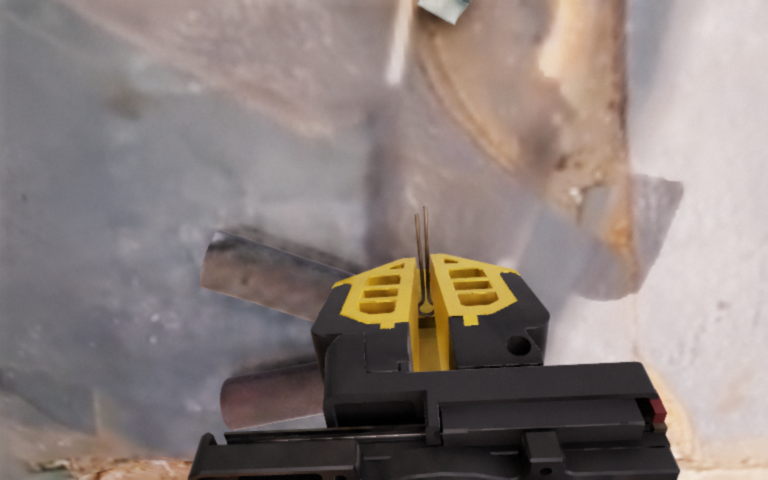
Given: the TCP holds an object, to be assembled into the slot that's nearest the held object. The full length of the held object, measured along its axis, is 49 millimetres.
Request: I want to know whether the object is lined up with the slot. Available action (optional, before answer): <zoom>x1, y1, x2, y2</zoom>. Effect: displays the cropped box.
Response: <zoom>390, 260, 490, 360</zoom>
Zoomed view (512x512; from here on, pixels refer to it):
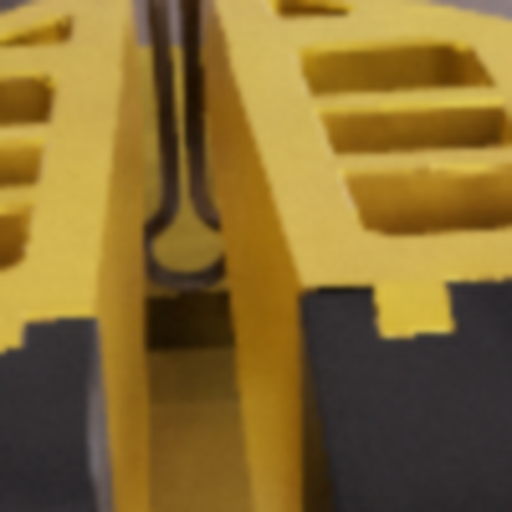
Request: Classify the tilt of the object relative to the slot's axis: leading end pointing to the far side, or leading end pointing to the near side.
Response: near side
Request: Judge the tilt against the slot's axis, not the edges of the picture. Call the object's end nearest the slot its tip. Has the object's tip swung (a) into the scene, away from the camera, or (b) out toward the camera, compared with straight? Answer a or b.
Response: b
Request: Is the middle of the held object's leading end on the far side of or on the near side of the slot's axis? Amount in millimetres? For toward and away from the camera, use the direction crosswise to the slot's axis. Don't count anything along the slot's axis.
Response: far side, 0.4 mm
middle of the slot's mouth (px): (215, 318)
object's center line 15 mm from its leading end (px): (181, 132)
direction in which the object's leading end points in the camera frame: [0.09, 0.84, 0.54]
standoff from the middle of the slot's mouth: 3.0 mm
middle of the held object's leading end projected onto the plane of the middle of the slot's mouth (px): (192, 315)
